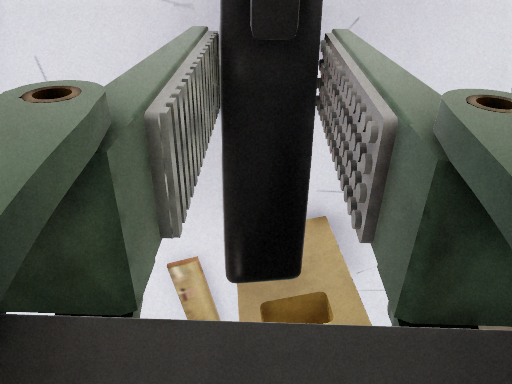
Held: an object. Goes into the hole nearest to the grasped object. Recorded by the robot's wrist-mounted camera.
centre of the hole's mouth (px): (295, 311)
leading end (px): (261, 268)
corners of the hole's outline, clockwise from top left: (259, 302), (325, 290), (335, 321), (262, 334)
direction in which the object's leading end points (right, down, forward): [-0.01, 0.85, 0.52]

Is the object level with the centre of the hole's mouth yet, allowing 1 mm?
no
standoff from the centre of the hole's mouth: 25 mm
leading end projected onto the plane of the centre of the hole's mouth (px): (271, 313)
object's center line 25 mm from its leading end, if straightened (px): (250, 215)
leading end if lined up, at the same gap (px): (287, 265)

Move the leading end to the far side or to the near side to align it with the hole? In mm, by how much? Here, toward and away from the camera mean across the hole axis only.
2 mm to the near side

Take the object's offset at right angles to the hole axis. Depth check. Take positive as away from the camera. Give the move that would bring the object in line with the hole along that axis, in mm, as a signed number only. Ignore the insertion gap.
-2

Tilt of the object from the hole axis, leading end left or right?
left

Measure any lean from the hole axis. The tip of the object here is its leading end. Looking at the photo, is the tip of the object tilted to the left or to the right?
To the left.

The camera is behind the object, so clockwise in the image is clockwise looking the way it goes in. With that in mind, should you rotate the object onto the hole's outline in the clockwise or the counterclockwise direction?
Rotate it in the clockwise direction.

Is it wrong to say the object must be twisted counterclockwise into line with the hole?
Yes

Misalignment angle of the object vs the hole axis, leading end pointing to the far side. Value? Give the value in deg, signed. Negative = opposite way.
2

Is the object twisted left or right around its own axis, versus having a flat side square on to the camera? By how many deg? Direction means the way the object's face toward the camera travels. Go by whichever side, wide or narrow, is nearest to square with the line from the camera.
9° right

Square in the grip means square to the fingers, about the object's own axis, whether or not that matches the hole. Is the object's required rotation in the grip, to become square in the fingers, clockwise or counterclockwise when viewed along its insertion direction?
Clockwise
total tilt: 11°
